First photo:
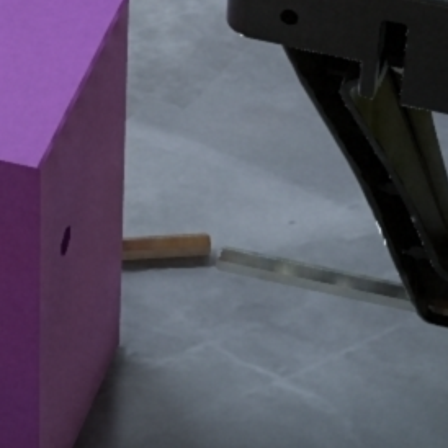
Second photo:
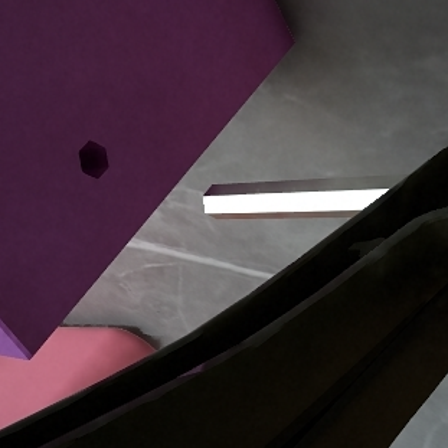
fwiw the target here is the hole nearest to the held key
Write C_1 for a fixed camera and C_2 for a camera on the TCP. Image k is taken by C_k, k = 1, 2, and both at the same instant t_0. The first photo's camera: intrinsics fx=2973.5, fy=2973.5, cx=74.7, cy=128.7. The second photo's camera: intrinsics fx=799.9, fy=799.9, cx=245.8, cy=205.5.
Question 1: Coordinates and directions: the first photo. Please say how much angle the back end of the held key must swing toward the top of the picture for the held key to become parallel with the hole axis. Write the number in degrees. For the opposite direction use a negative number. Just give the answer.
0
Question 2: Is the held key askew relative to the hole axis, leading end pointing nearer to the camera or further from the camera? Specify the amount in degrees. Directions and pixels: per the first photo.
further, 1°
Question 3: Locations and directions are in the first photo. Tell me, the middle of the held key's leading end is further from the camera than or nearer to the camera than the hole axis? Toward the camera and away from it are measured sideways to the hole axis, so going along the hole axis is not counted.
nearer
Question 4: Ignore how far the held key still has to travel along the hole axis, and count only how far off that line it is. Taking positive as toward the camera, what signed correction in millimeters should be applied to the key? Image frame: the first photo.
-7 mm
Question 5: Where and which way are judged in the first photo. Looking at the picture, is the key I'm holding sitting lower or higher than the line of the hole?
higher
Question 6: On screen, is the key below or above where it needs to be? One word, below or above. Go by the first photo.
above
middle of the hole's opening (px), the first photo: (65, 241)
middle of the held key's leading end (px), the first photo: (218, 257)
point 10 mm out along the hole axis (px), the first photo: (121, 253)
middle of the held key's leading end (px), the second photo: (211, 201)
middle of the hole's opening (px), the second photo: (93, 159)
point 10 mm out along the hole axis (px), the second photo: (136, 155)
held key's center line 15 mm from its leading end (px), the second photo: (305, 200)
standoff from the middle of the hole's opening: 28 mm
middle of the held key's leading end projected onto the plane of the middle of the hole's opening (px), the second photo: (77, 207)
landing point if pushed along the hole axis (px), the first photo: (59, 222)
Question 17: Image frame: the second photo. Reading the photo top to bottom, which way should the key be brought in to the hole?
Toward the top
